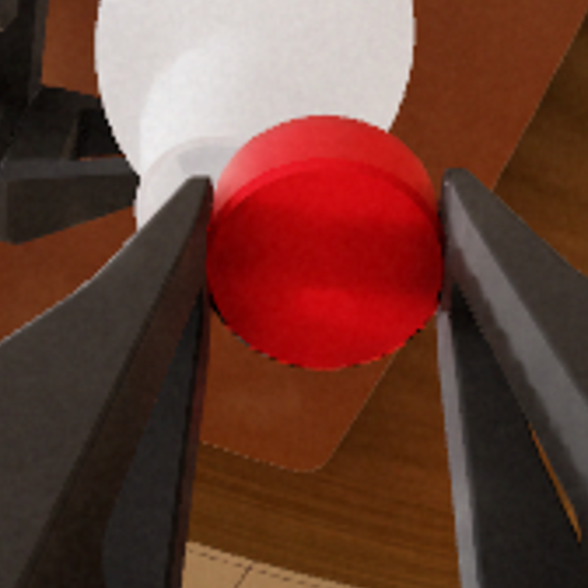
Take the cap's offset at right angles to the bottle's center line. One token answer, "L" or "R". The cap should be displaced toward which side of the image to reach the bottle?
L
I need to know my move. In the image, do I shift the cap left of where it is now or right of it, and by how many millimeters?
Left of it, 14 mm
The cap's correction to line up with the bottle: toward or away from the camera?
Away
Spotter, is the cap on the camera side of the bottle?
Yes
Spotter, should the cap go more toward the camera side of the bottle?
No
